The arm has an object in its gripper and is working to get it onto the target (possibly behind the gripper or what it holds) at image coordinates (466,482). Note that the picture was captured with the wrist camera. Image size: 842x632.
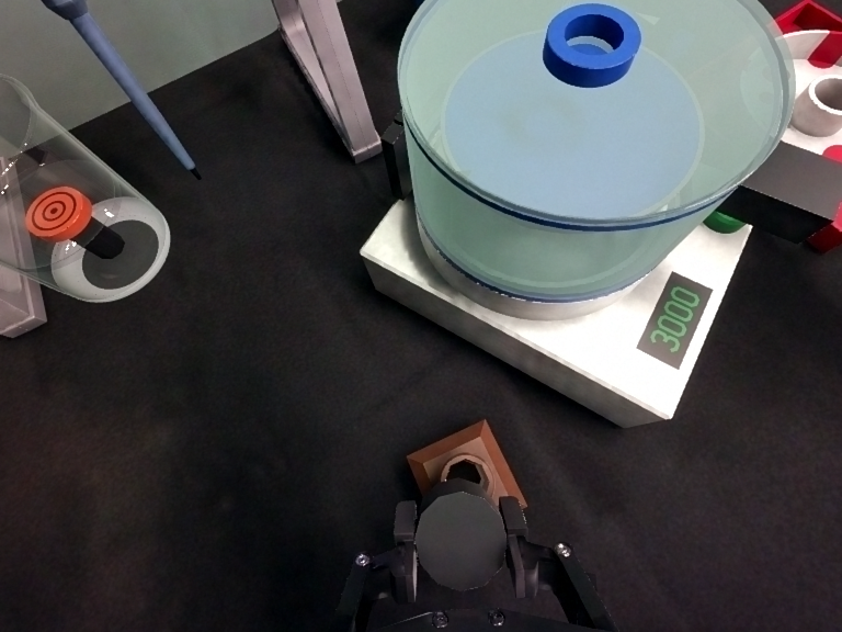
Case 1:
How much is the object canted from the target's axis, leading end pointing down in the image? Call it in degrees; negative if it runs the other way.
-11
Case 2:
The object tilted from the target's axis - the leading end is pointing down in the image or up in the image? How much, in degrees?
11° up
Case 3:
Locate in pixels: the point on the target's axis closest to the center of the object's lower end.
(467, 483)
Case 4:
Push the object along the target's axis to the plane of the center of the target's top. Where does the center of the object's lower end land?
(457, 519)
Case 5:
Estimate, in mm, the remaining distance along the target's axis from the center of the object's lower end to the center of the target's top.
Hard to tell from nearly end-on: about 0 to 16 mm. A side view would settle it.
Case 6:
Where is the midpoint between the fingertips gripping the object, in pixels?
(458, 522)
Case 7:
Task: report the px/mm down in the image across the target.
2.4
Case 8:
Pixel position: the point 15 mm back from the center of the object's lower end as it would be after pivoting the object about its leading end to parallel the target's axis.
(458, 525)
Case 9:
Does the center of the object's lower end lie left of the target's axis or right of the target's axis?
left
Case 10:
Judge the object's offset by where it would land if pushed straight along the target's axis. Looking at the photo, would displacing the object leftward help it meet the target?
No
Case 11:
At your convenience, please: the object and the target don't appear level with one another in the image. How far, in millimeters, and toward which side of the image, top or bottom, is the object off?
Toward the bottom, 14.9 mm
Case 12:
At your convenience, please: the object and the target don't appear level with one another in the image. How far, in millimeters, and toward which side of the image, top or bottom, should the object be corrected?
Toward the top, 14.9 mm
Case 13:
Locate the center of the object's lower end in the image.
(457, 520)
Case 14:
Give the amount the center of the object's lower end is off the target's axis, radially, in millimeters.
15.6
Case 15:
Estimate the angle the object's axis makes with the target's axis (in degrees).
11
